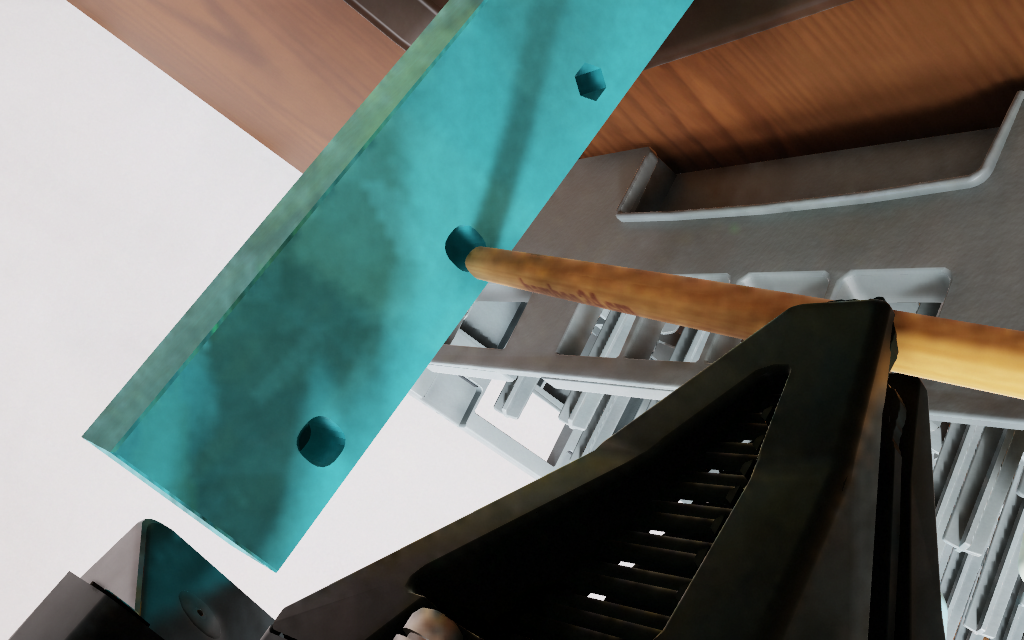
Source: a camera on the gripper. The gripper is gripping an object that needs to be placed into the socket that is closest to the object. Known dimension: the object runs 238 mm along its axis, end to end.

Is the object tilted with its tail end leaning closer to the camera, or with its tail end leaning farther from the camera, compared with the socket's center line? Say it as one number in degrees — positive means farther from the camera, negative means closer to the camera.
-7
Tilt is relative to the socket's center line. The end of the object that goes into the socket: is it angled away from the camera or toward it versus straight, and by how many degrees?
Away from the camera, 7°
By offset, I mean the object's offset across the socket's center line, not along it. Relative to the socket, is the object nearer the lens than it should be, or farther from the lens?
Farther
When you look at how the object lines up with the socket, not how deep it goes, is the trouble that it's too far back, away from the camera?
Yes
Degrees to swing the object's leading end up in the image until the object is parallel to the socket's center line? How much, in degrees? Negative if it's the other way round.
-6
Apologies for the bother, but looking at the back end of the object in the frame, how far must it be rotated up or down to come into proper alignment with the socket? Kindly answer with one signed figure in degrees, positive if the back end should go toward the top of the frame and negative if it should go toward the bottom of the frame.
+6°
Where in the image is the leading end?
(478, 262)
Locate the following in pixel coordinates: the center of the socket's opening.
(466, 248)
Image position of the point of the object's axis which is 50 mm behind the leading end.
(585, 282)
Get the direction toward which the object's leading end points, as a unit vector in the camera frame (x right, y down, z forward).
[-0.42, -0.12, 0.90]
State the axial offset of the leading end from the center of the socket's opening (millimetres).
1 mm
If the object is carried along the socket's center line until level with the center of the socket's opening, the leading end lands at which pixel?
(475, 262)
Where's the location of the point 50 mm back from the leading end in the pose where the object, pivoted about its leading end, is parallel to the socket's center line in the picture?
(611, 250)
